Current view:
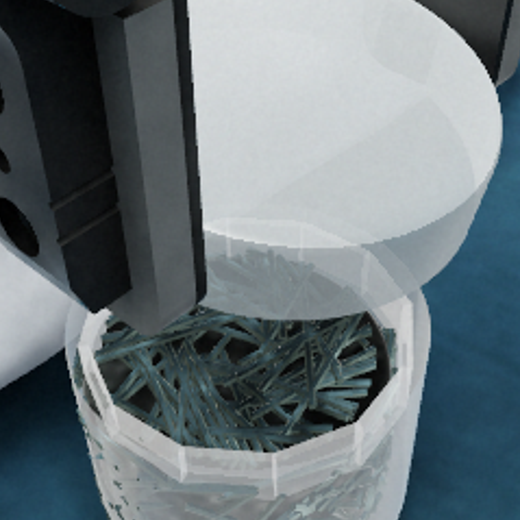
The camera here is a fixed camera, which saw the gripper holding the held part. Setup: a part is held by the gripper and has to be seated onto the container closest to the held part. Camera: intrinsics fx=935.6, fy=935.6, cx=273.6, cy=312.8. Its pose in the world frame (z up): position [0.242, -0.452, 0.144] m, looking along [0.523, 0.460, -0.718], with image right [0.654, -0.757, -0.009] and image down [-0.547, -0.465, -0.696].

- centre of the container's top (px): (248, 324)
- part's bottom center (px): (272, 154)
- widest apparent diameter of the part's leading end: 418 px
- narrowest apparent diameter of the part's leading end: 287 px
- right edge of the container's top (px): (414, 320)
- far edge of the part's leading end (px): (270, 28)
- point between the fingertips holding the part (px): (297, 141)
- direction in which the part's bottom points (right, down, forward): [-0.13, 0.61, 0.79]
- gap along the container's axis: 23 mm
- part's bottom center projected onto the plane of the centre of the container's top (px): (274, 284)

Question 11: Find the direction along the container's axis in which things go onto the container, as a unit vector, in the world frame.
[0.00, 0.00, -1.00]

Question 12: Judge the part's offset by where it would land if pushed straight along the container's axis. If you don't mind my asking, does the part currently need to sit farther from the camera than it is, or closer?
closer

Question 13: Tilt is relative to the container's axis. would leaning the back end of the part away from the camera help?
yes

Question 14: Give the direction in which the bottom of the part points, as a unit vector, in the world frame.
[0.00, 0.18, -0.98]

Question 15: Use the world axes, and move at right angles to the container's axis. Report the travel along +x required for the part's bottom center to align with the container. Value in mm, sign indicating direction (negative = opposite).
-9

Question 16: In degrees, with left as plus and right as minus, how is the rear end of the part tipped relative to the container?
-8°

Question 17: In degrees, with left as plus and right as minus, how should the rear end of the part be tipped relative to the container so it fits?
+8°
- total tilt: 10°
